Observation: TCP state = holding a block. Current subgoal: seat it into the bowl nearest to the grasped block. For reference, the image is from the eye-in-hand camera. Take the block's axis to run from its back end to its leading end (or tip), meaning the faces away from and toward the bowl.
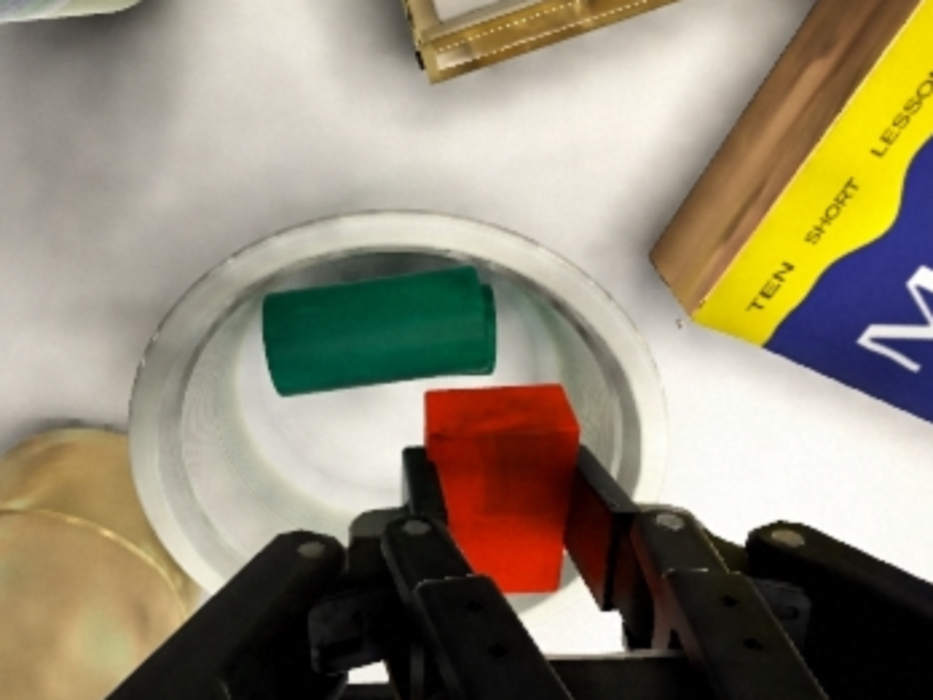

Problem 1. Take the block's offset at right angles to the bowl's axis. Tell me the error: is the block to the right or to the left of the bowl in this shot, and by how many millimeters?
To the right, 24.8 millimeters
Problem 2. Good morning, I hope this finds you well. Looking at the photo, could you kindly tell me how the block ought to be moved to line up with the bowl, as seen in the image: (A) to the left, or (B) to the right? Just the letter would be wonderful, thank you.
A
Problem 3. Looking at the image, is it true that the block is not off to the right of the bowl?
No
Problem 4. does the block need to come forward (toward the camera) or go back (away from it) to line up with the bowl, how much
back, 14.6 mm
